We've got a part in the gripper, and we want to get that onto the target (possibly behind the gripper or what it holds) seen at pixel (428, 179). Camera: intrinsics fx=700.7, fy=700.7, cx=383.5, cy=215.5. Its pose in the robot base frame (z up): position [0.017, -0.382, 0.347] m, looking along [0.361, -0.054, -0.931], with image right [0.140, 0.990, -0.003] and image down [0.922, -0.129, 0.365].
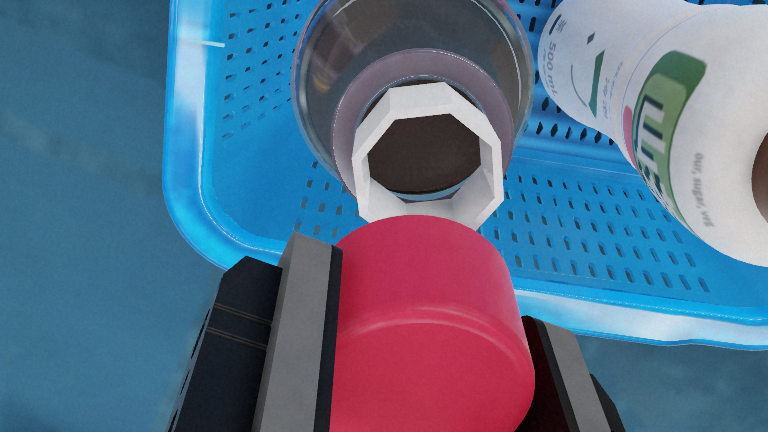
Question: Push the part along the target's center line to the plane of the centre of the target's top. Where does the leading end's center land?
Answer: (409, 268)

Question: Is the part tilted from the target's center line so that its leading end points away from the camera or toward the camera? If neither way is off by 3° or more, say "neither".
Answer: toward

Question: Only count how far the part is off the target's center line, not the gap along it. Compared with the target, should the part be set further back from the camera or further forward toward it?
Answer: Further forward

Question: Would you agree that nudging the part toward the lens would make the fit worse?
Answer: No

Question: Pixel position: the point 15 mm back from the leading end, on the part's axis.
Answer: (416, 370)

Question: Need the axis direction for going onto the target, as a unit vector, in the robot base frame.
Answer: [0.00, 0.00, -1.00]

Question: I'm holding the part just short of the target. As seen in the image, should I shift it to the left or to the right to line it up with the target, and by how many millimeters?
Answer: To the right, 4.6 mm

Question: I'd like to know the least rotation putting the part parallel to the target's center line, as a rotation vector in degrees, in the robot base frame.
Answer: [-1, -12, 0]

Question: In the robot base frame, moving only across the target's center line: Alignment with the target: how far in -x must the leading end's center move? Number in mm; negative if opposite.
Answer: 14.9

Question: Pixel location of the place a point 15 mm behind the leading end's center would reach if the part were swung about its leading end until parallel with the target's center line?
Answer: (415, 352)

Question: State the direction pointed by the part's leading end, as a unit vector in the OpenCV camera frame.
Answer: [-0.01, -0.54, 0.84]

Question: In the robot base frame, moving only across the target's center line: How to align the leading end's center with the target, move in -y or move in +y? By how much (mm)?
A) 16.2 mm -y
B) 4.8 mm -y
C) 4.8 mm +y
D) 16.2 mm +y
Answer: C

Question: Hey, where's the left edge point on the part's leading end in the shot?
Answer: (313, 308)

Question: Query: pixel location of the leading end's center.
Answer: (411, 298)
